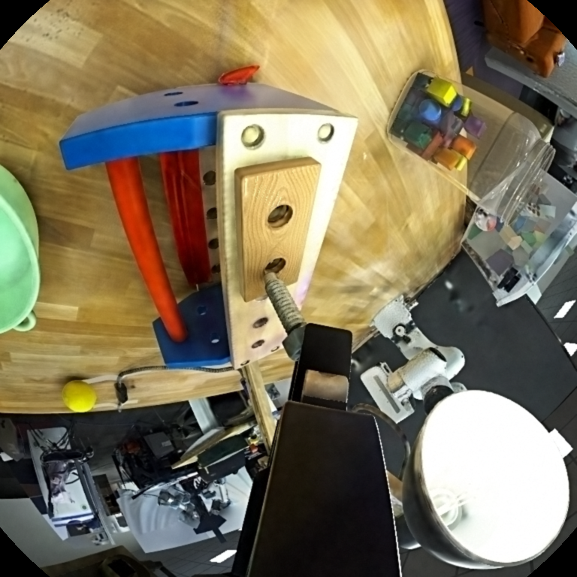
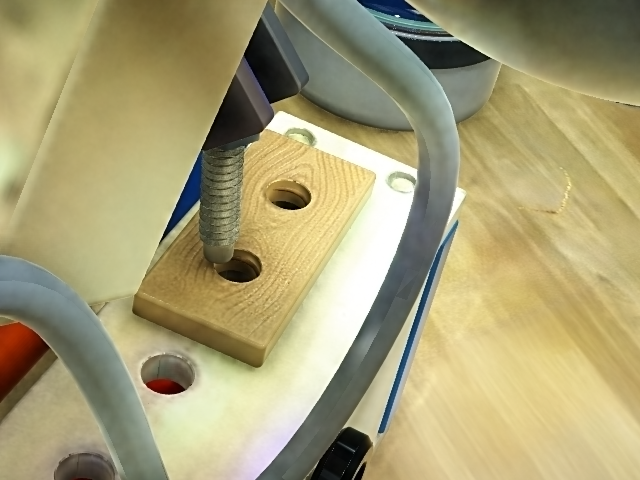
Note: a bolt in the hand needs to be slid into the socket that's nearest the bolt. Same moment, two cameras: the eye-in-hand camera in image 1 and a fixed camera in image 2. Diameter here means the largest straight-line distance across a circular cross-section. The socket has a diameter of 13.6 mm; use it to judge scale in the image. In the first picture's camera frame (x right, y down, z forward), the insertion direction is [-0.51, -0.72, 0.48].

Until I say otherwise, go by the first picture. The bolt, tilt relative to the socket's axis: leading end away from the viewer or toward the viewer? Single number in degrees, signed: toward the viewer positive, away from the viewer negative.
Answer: -6
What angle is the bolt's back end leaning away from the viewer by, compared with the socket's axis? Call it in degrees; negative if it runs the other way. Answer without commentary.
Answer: -6
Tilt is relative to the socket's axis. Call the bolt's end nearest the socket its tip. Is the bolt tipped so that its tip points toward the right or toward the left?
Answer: Its tip points toward the right.
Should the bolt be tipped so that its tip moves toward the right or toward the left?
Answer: Its tip should move toward the left.
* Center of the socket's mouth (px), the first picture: (275, 267)
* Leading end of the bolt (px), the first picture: (269, 276)
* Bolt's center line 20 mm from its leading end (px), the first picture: (283, 302)
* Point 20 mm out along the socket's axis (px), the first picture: (293, 291)
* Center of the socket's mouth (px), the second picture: (237, 264)
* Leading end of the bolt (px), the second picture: (218, 255)
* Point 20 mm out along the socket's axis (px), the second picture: (247, 212)
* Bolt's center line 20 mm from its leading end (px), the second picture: (220, 197)
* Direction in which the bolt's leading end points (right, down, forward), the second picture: [-0.08, 0.79, 0.60]
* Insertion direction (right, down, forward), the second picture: [-0.18, 0.73, 0.66]
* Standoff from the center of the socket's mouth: 2.9 mm
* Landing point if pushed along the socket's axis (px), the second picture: (216, 263)
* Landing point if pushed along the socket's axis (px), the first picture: (267, 273)
